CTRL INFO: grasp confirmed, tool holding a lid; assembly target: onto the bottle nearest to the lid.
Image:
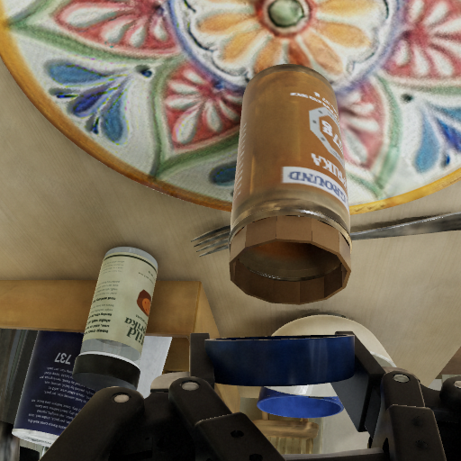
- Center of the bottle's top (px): (289, 276)
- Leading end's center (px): (279, 337)
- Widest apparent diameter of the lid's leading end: 150 px
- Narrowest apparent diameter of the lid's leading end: 4 px
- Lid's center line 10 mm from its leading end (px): (280, 366)
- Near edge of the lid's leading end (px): (282, 339)
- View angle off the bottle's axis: 59°
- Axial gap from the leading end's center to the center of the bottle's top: 24 mm
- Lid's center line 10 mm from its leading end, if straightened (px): (277, 365)
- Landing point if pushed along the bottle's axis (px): (282, 276)
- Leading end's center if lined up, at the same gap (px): (286, 337)
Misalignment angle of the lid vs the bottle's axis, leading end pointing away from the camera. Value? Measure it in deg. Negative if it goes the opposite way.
-25
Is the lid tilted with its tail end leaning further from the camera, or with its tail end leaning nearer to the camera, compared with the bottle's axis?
Further
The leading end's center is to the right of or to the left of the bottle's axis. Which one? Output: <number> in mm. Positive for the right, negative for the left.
-2
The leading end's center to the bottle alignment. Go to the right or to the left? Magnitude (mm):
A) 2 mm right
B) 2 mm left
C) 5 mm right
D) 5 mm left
A
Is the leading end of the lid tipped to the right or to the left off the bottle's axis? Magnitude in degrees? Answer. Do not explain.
Left, 5°
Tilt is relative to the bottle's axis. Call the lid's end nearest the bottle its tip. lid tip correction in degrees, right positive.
5
